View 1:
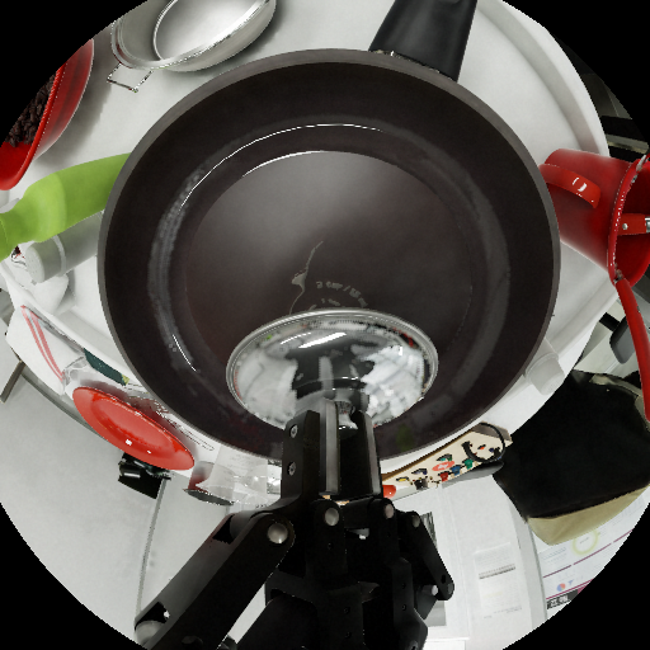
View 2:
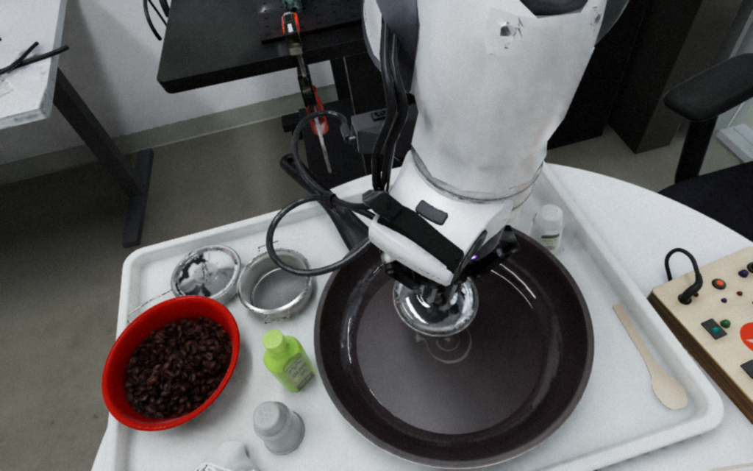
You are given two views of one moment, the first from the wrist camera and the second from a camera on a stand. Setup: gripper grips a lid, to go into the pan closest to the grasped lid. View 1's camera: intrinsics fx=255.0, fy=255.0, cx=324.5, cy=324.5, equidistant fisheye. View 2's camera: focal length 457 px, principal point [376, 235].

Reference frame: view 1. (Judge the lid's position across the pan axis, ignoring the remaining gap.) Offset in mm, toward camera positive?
16 mm
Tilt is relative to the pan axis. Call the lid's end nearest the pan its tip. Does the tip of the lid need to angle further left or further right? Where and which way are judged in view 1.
Further right
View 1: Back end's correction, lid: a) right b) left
b
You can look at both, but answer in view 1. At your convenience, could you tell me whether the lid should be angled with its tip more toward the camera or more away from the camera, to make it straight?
Away
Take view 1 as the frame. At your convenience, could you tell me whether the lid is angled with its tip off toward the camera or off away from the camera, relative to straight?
Toward
